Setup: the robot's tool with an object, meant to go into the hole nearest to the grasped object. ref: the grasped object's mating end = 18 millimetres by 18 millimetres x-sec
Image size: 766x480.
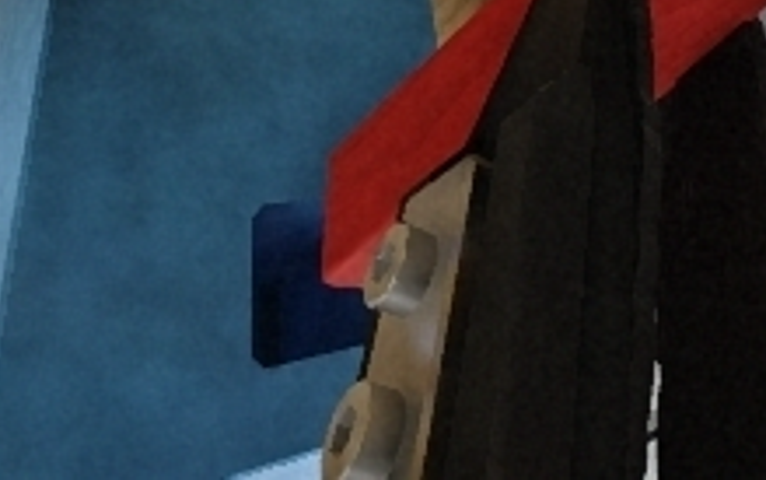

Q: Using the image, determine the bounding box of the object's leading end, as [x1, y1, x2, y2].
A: [314, 148, 434, 296]

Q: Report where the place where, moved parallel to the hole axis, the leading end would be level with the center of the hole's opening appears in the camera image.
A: [299, 291]

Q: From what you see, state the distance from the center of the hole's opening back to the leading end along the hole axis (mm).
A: 23.8

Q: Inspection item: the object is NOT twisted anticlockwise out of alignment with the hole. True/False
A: True

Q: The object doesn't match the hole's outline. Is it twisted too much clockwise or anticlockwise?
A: clockwise

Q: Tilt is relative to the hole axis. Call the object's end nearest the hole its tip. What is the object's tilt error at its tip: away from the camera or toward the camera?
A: The tip is off by 6° toward the camera.

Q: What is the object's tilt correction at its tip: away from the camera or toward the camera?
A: The tip needs 6° away from the camera.

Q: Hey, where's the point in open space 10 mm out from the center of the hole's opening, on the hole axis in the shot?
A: [353, 243]

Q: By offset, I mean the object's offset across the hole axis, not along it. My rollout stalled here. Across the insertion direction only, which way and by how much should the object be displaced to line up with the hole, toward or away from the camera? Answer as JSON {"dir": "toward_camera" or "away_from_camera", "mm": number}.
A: {"dir": "away_from_camera", "mm": 4.1}

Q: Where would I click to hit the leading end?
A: [378, 221]

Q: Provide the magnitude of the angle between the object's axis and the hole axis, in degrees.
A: 6
